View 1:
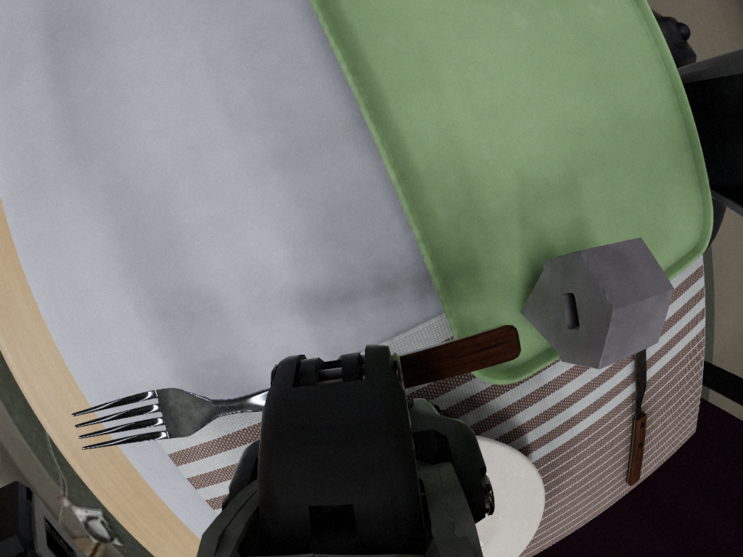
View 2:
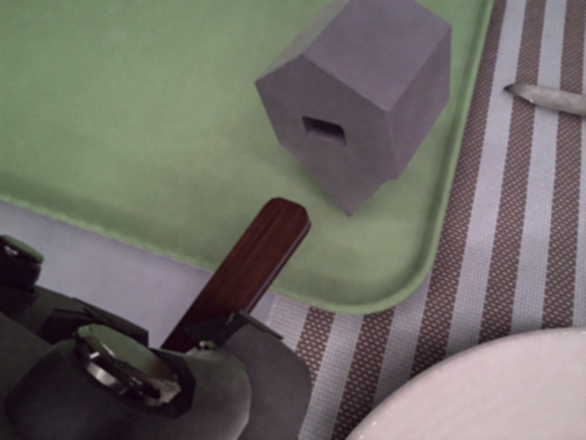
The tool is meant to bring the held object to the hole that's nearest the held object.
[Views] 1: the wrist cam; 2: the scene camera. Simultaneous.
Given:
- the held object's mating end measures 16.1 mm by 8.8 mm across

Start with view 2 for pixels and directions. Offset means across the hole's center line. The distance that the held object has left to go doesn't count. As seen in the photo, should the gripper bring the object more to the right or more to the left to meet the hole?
It should bring it more to the left.
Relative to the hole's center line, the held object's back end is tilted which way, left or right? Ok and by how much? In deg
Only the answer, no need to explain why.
Right, 1°
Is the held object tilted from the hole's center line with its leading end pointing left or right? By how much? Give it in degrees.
Left, 1°
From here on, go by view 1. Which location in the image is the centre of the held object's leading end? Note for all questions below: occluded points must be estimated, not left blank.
x=516, y=339
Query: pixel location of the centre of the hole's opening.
x=571, y=311
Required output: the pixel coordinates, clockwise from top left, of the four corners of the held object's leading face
x=509, y=324, x=517, y=325, x=523, y=354, x=514, y=352
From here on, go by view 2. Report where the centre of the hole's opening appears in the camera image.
x=324, y=131
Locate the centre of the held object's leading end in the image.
x=294, y=206
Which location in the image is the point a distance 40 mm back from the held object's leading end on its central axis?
x=220, y=310
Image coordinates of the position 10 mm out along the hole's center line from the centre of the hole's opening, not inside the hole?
x=308, y=150
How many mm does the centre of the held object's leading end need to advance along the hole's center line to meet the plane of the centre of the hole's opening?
29.6 mm
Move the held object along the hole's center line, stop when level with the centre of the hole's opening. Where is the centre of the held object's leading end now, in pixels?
x=341, y=144
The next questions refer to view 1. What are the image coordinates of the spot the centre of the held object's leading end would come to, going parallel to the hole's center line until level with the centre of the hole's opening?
x=567, y=323
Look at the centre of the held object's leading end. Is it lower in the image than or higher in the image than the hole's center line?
Lower
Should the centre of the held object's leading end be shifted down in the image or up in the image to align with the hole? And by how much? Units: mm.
Up, 5.2 mm
